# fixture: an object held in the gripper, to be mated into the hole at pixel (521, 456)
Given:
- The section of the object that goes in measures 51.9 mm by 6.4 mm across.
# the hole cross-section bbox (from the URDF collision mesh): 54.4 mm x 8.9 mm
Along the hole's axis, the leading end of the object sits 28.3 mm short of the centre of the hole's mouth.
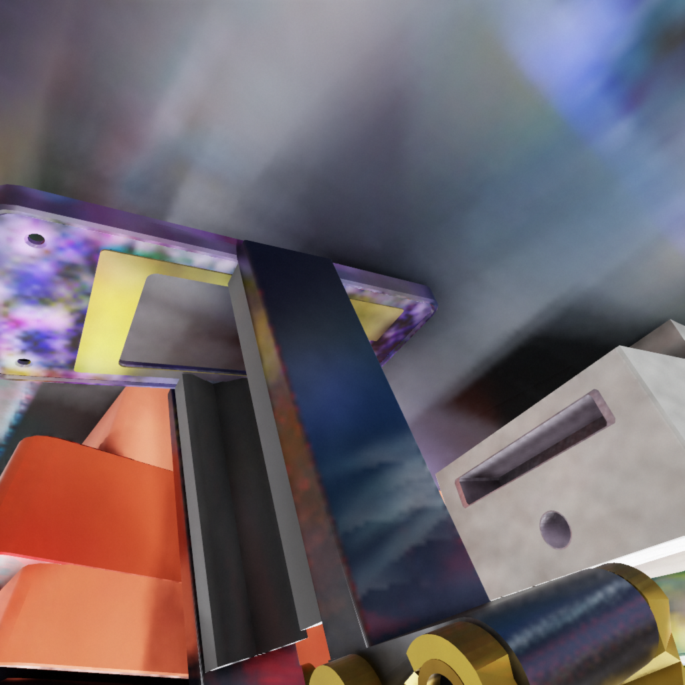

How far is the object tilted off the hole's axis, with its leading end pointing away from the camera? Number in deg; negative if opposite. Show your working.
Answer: If it were straight, the object would be seen about 56° from end-on
It's seen about 51° from end-on
Its rear end leans 56 - 51 = 5° closer to the camera, so its leading end points farther from the camera
Final answer: +5
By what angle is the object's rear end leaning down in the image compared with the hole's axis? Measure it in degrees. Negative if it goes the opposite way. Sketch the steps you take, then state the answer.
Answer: Leading end at (390, 348)
50 mm back along its center line: (242, 329)
If it were straight, that would be at (237, 326)
The difference has a component of 3.9 px down in the image
At about 3.76 px/mm, that's 3.9 / 3.76 = 1.0 mm
Its rear end leans asin(1.0 / 50) = 1° that way, so its leading end points up in the image
Final answer: +1
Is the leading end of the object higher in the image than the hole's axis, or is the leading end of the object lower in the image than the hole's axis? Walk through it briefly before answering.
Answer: Leading end at (390, 348), hole at (521, 456)
Gap along the axis ≈ 28.3 mm
Pushed straight in, it lands at (457, 358)
Its miss has a component of 91.2 px up in the image
Scale that way ≈ 3.16 px/mm
Offset = 91.2 / 3.16 = 28.9 mm
Final answer: Higher
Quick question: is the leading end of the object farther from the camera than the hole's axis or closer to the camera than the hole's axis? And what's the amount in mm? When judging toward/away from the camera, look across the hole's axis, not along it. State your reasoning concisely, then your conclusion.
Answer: Leading end at (390, 348), hole at (521, 456)
Gap along the axis ≈ 28.3 mm
Pushed straight in, it lands at (457, 358)
Its miss has a component of 68.7 px farther from the camera
Scale that way ≈ 2.38 px/mm
Offset = 68.7 / 2.38 = 28.9 mm
Final answer: 28.9 mm farther
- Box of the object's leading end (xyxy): [349, 290, 442, 396]
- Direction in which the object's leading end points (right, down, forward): [0.83, 0.11, 0.55]
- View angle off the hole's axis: 40°
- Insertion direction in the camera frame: [0.87, 0.12, 0.47]
